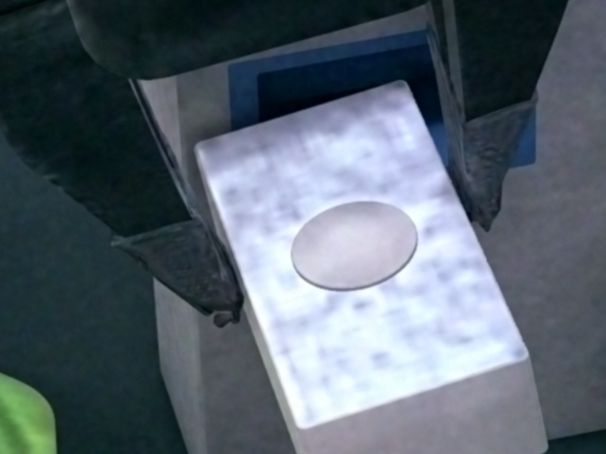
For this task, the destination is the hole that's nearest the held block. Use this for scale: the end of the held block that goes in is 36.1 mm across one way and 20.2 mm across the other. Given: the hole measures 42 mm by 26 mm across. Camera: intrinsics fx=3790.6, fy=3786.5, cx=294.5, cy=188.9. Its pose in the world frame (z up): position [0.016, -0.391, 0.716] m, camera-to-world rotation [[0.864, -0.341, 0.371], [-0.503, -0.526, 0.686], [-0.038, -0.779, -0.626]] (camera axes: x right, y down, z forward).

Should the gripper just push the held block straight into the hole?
No. Turn the held block 9° clockwise, as seen from its back end. Move the held block 13.9 mm right. Then slide it straight in.
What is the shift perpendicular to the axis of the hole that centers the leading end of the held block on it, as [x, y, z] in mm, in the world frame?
[12.8, -3.7, 4.0]
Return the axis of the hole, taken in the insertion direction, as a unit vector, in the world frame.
[0.28, 0.96, 0.00]
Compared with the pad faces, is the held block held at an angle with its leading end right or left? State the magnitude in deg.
Left, 1°
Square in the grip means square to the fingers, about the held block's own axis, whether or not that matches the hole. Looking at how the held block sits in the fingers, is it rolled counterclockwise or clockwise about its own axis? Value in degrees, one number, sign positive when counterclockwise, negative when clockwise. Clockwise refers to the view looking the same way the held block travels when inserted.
-2
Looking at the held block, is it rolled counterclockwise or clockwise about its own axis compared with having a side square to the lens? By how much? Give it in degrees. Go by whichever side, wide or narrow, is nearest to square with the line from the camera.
Clockwise, 6°
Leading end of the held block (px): [310, 156]
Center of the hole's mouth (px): [385, 115]
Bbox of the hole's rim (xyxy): [256, 29, 508, 199]
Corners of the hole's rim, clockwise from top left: [256, 73], [508, 29], [508, 155], [263, 199]
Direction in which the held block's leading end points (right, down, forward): [-0.24, -0.60, 0.76]
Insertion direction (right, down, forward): [-0.24, -0.60, 0.76]
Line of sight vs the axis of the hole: 40°
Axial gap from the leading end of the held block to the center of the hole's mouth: 2.2 mm
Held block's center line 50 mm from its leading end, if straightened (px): [389, 350]
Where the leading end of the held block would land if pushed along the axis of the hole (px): [306, 148]
